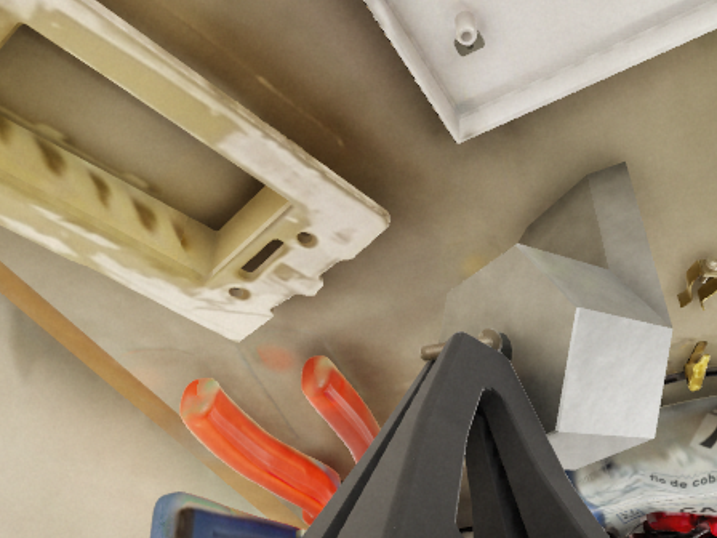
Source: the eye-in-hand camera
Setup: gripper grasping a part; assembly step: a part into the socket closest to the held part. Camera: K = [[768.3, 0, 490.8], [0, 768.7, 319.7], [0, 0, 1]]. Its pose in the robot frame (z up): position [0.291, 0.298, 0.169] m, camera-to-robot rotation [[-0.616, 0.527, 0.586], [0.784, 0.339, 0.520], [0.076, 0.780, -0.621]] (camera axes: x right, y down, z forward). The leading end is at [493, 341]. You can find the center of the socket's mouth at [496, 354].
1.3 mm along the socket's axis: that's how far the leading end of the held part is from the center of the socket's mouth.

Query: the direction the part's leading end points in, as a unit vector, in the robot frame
[0.05, 0.86, -0.51]
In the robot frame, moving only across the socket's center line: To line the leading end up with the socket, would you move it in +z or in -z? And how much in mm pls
+z, 2.4 mm
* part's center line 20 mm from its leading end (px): [435, 351]
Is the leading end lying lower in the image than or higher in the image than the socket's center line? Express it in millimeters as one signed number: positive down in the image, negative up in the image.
-2.9
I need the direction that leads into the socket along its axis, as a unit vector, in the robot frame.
[0.00, 0.97, -0.24]
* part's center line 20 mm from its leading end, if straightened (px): [423, 330]
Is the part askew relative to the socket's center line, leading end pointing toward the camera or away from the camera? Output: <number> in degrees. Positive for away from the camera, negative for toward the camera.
13
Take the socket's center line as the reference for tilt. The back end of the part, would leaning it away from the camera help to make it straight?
Yes
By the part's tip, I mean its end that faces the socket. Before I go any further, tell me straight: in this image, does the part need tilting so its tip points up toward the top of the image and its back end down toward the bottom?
No
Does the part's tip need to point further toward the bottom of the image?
Yes
